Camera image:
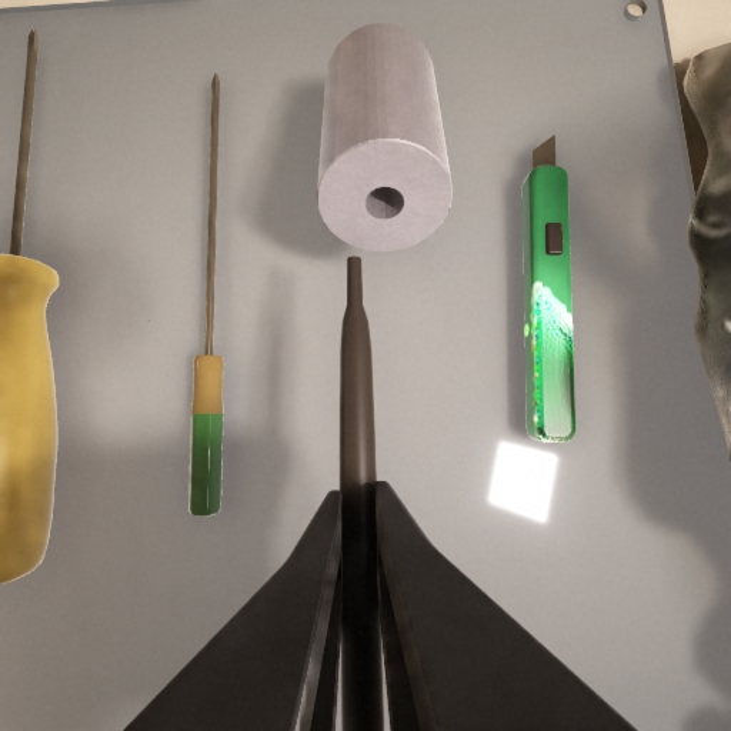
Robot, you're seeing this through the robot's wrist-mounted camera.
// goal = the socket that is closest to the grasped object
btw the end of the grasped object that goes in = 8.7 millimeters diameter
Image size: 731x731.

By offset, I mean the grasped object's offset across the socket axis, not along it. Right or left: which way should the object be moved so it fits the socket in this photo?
right
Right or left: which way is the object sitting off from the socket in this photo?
left
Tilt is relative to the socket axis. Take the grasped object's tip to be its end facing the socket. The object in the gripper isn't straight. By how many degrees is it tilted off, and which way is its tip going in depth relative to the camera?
18°, tip toward the camera
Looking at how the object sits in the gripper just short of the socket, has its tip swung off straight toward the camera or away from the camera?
Its tip has swung 18° toward the camera.
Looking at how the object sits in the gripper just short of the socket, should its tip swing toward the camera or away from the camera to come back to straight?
Its tip should swing 18° away from the camera.
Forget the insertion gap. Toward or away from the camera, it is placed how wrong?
Too far away from the camera
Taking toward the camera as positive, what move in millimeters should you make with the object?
7.7 mm
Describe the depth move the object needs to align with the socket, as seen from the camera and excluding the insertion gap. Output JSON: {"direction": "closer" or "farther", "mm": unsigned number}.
{"direction": "closer", "mm": 7.7}
